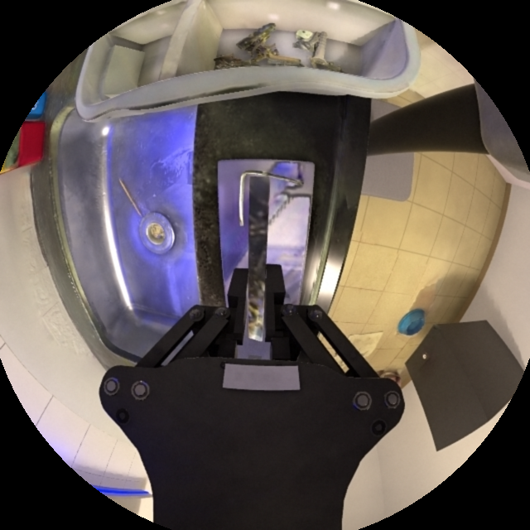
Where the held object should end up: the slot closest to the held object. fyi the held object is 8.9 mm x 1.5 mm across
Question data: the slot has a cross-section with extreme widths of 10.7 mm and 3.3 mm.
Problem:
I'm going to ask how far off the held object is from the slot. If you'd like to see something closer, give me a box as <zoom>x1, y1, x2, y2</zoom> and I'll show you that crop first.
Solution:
<zoom>200, 310, 300, 410</zoom>
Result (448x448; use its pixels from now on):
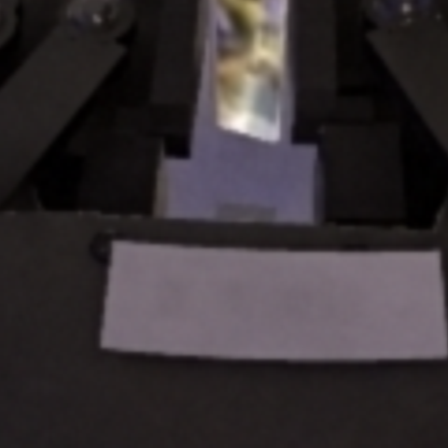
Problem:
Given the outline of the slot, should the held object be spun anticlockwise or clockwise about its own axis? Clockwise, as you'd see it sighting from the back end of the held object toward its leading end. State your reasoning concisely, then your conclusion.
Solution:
Across its leading end, its midline runs from x=218, y=122 to x=278, y=140
Matched to the slot, that would run from x=216, y=128 to x=280, y=135
So it's rolled about 14° clockwise
So: Anticlockwise
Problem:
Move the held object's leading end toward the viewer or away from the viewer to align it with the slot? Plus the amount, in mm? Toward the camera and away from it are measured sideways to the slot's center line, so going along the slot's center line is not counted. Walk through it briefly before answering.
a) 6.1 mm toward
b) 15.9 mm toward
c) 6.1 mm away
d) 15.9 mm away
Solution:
Leading end at x=248, y=131, slot at x=244, y=212
Gap along the axis ≈ 28.2 mm
Pushed straight in, it lands at x=253, y=240
Its miss has a component of 29.2 px toward the viewer
Scale that way ≈ 4.78 px/mm
Offset = 29.2 / 4.78 = 6.1 mm
So: c
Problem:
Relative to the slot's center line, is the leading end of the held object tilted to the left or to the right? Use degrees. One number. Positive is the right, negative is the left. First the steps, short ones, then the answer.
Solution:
Leading end at x=248, y=131
20 mm back along its center line: x=250, y=29
If it were straight, that would be at x=243, y=29
The difference has a component of 6.3 px to the right
At about 8.0 px/mm, that's 6.3 / 8.0 = 0.8 mm
Its back end leans asin(0.8 / 20) = 2° that way, so its leading end points to the left
So: -2
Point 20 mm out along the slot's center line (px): x=239, y=137
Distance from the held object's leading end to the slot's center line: 6.2 mm
